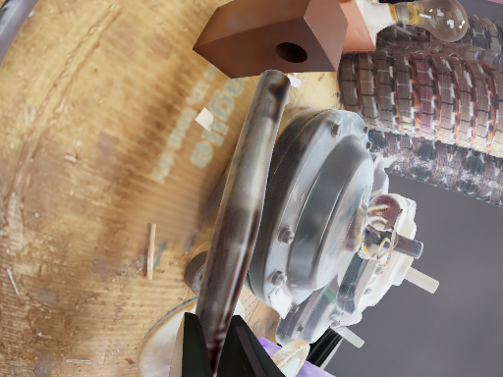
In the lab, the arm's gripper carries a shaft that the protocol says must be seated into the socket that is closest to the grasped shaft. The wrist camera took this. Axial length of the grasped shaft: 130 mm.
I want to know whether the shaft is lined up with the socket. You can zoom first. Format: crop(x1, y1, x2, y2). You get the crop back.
crop(170, 20, 360, 210)
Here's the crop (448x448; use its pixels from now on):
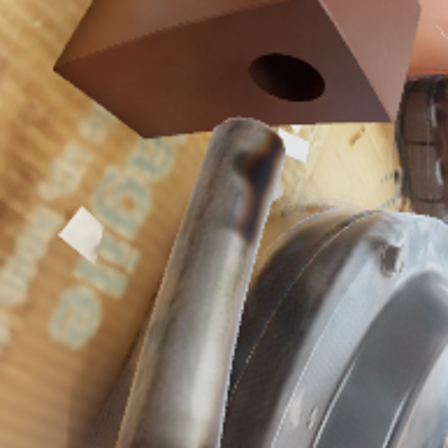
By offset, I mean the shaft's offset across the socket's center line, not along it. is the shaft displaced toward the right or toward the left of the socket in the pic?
toward the left
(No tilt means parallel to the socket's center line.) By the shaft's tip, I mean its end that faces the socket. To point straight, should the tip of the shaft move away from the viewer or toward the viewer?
toward
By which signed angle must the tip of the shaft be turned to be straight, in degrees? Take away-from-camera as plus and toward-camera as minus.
-10°
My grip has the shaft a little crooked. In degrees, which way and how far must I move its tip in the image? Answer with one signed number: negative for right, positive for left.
-5°
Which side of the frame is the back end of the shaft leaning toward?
Right
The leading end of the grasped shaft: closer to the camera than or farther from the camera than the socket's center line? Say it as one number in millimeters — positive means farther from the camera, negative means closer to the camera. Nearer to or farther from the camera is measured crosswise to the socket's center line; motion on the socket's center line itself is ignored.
-0.5
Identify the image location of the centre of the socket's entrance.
(286, 78)
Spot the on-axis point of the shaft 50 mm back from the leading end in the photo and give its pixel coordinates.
(184, 394)
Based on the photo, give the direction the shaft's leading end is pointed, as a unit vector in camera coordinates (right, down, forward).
[0.24, -0.96, 0.18]
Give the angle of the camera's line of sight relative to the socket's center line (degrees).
54°
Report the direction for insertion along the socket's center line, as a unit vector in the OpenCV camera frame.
[0.33, -0.94, 0.01]
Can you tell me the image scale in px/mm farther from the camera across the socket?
2.8
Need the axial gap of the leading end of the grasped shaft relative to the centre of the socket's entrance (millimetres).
15.8 mm
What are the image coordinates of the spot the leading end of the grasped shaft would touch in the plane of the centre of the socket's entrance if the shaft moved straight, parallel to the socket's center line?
(274, 72)
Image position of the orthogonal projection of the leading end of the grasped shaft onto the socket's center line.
(263, 141)
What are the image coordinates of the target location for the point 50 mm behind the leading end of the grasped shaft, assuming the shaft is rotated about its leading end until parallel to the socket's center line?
(155, 390)
